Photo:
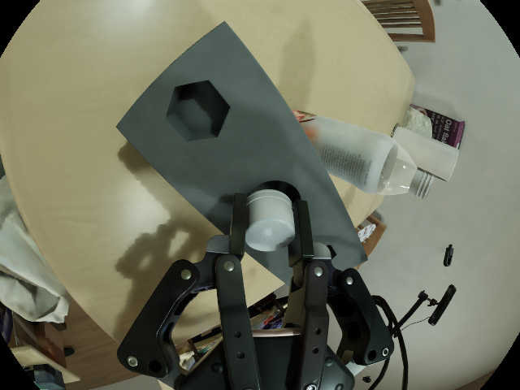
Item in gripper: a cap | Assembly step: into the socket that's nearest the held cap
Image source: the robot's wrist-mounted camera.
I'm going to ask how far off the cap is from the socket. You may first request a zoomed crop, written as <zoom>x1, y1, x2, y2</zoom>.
<zoom>180, 160, 320, 300</zoom>
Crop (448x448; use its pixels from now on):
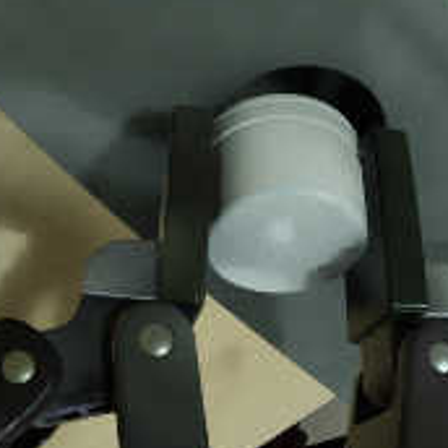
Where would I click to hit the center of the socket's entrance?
(299, 141)
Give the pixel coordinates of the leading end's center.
(277, 157)
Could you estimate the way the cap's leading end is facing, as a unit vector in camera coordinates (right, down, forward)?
[-0.04, -0.64, 0.77]
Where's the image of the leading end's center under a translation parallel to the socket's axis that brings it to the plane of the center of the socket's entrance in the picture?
(276, 146)
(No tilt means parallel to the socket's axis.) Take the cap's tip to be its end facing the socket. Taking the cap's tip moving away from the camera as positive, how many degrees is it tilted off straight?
-5°
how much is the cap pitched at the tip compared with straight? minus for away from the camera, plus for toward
+5°
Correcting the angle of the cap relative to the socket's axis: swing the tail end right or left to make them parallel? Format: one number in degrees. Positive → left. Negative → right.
0
